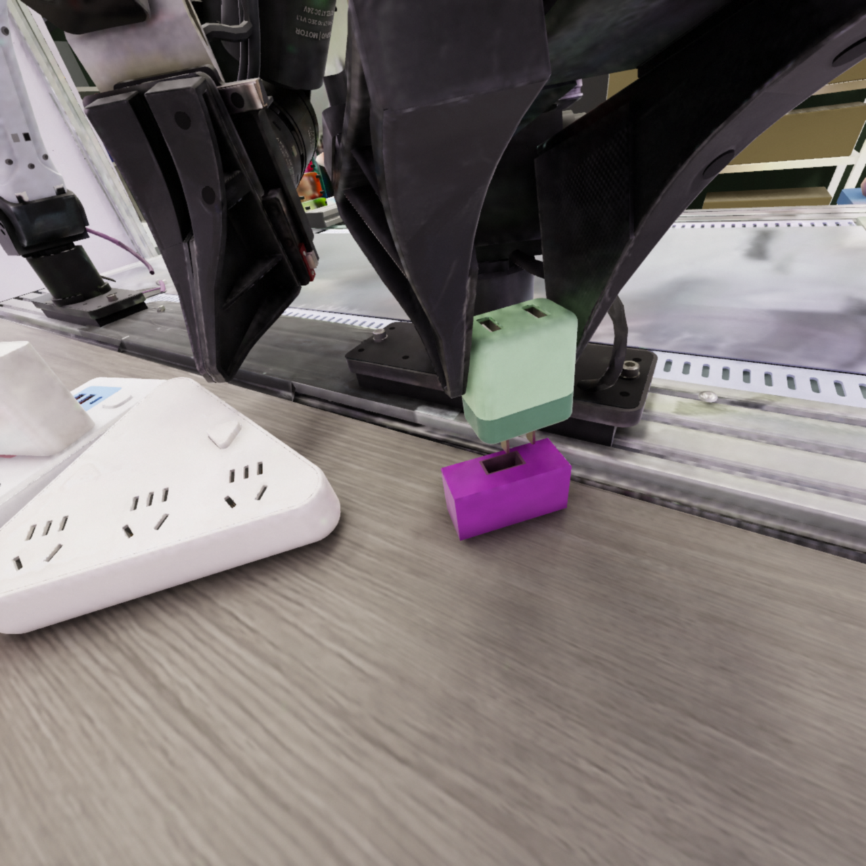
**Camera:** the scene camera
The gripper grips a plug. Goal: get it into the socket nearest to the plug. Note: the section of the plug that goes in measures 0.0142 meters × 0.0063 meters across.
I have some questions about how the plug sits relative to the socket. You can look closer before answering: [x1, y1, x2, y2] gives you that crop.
[460, 350, 620, 510]
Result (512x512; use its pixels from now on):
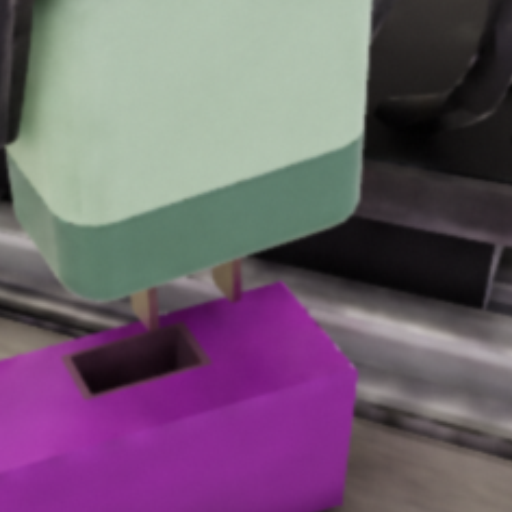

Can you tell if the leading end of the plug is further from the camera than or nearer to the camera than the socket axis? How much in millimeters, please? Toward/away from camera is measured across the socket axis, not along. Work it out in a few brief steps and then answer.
Bottom at [186, 306], socket at [135, 359]
Gap along the axis ≈ 2.1 mm
Pushed straight in, it lands at [186, 317]
Its miss has a component of 42.5 px further from the camera
Scale that way ≈ 4.73 px/mm
Offset = 42.5 / 4.73 = 9.0 mm
So: 9.0 mm further

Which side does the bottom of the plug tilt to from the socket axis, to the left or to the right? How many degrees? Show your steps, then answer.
Bottom at [186, 306]
30 mm back along its center line: [178, 129]
If it were straight, that would be at [187, 128]
The difference has a component of 8.8 px to the left
At about 8.02 px/mm, that's 8.8 / 8.02 = 1.1 mm
Its upper end leans asin(1.1 / 30) = 2° that way, so its bottom points to the right
So: 2° right

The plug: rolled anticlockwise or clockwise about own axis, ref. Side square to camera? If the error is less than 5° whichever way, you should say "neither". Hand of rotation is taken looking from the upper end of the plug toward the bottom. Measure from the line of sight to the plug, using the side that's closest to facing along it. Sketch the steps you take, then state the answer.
Across its bottom, its midline runs from [140, 321] to [231, 290]
Square to the camera, that would run from [135, 307] to [237, 304]
So it's rolled about 25° anticlockwise
So: anticlockwise

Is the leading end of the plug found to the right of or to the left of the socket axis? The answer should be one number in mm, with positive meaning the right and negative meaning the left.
7.1

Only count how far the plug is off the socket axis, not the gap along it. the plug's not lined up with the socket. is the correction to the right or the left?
to the left
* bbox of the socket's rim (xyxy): [69, 326, 202, 395]
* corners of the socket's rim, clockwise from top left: [69, 356], [177, 326], [202, 363], [91, 395]
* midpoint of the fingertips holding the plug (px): [189, 100]
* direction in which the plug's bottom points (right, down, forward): [0.16, 0.78, 0.61]
